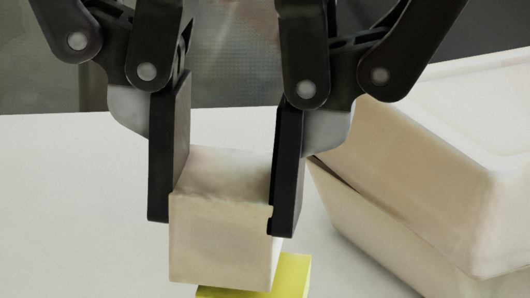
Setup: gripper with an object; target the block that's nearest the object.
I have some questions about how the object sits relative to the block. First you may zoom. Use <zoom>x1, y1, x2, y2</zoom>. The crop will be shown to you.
<zoom>100, 38, 360, 298</zoom>
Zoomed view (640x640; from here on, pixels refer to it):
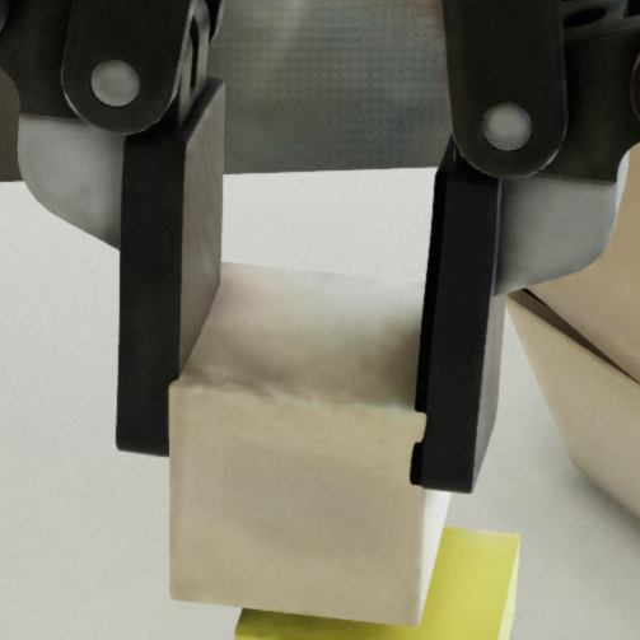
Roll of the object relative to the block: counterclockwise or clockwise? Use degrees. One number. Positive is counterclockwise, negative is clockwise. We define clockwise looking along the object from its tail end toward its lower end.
0
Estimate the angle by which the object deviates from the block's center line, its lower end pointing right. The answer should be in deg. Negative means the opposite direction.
1
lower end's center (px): (314, 545)
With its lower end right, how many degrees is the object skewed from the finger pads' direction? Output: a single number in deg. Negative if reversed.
1
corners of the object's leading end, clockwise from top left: (216, 466), (452, 491), (419, 630), (167, 602)
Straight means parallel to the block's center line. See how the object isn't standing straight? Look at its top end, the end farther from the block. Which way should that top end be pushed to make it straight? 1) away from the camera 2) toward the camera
1
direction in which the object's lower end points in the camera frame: [-0.03, 0.87, 0.49]
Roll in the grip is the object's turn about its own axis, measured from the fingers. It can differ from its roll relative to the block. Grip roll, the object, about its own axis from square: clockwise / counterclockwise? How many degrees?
1 degree counterclockwise
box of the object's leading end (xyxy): [167, 466, 452, 630]
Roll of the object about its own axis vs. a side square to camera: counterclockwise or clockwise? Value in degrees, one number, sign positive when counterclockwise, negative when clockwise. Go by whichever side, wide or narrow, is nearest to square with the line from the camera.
-9
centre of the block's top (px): (381, 581)
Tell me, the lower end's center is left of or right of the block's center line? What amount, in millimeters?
8 mm left
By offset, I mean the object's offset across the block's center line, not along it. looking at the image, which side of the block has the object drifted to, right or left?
left
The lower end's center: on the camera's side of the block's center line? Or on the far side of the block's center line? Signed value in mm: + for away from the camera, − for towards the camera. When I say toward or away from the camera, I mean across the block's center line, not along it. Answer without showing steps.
1
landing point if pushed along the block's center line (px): (313, 575)
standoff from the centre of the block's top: 4 mm
